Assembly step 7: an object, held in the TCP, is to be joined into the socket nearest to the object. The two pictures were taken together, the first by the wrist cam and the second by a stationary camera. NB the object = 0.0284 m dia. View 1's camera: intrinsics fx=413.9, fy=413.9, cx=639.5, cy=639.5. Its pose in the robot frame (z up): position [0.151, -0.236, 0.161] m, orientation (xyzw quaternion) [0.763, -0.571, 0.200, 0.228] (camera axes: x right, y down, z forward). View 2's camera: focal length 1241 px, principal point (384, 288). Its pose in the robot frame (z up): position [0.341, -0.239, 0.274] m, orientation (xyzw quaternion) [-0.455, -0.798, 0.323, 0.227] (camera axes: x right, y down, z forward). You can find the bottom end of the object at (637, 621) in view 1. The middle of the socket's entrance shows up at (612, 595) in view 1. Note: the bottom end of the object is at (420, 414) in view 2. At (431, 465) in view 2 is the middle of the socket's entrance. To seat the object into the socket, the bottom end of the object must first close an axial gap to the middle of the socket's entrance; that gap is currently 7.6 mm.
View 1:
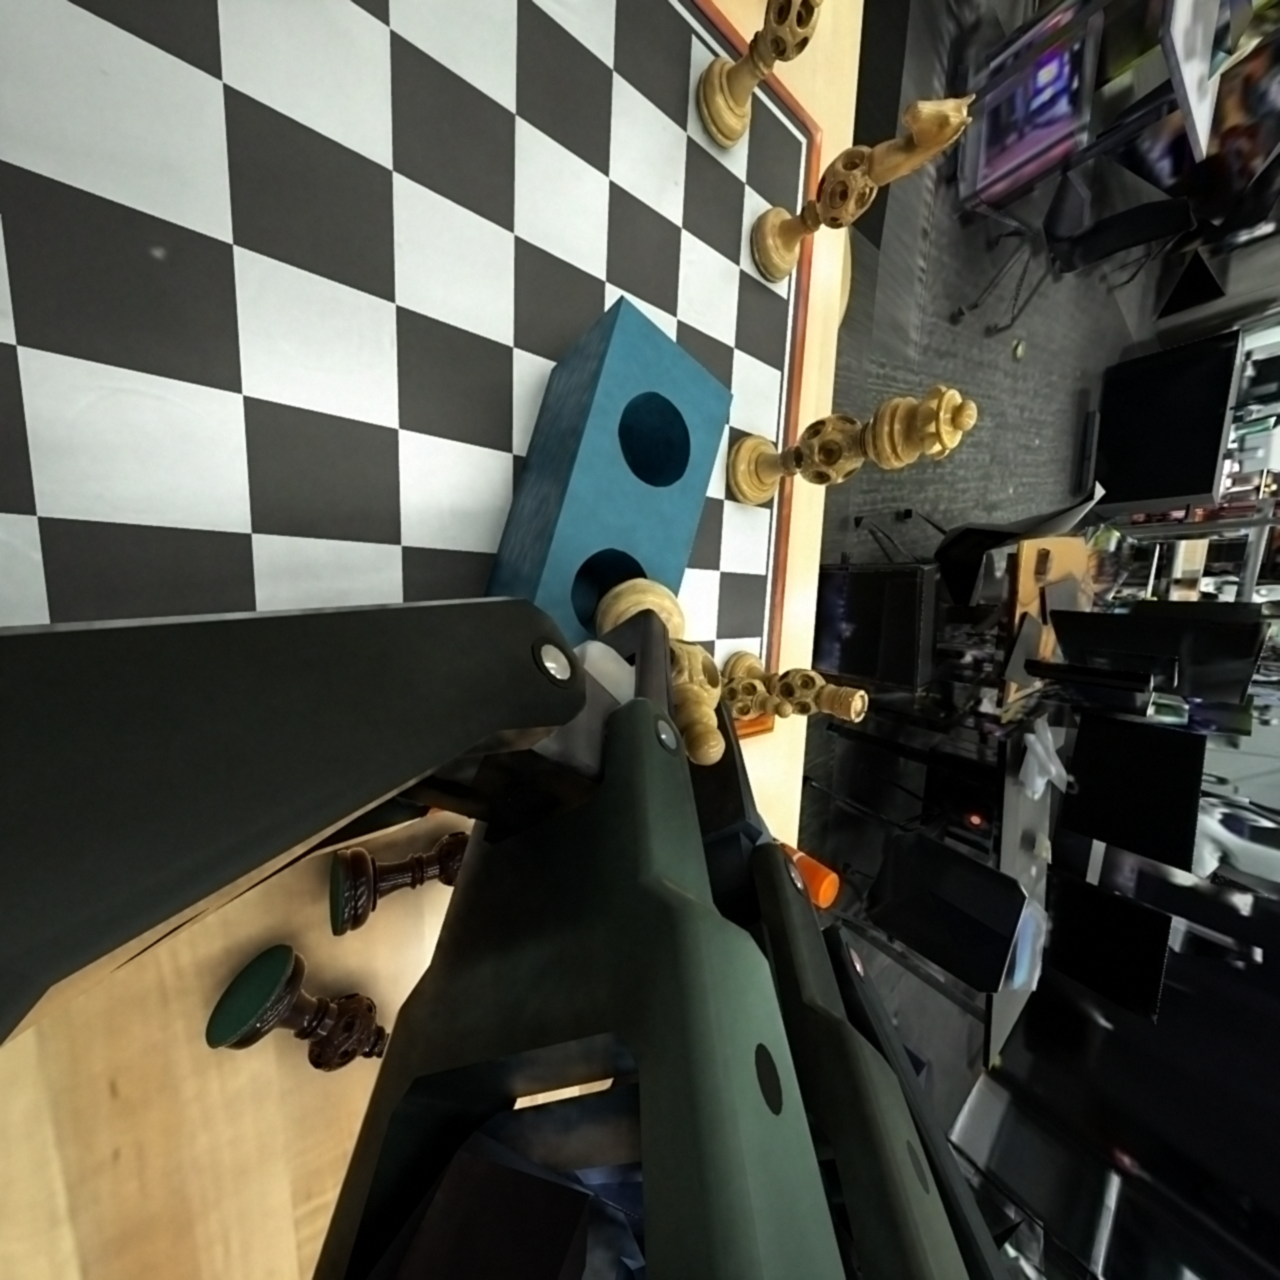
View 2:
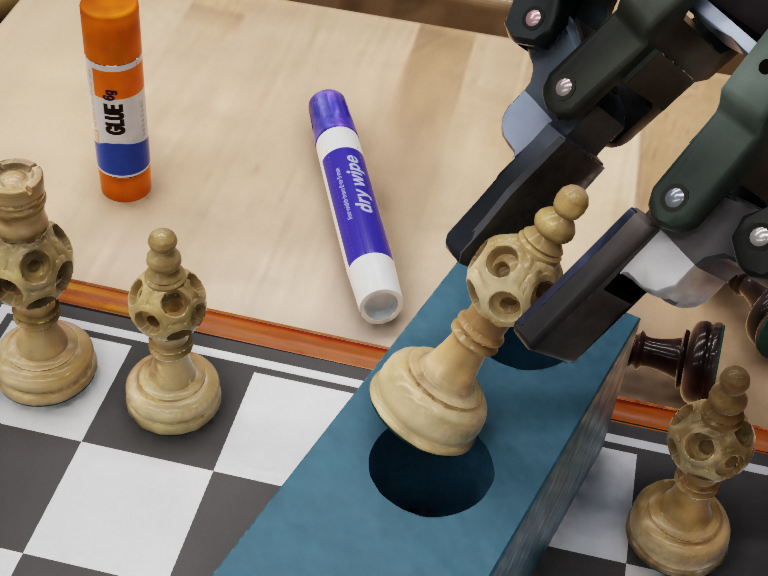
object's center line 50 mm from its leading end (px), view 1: (680, 700)
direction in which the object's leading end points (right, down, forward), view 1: [-0.18, -0.37, 0.91]
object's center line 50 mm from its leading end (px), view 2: (535, 255)
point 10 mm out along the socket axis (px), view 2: (435, 438)
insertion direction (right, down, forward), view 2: [-0.07, 0.72, 0.69]
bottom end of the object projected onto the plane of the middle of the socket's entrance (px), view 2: (417, 435)
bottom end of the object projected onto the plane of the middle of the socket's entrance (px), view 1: (624, 619)
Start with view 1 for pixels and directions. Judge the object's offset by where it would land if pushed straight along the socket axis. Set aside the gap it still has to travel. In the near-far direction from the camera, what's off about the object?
It's too far from the camera.
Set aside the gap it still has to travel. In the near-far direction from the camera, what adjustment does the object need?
Move it nearer the camera.
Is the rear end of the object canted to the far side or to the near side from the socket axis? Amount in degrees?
near side, 22 deg
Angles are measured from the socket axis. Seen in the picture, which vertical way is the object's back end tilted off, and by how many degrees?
Down, 16°
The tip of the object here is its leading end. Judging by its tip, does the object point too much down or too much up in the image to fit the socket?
up
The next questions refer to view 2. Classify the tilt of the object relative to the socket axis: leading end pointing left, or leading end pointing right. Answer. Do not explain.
left
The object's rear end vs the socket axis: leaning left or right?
right
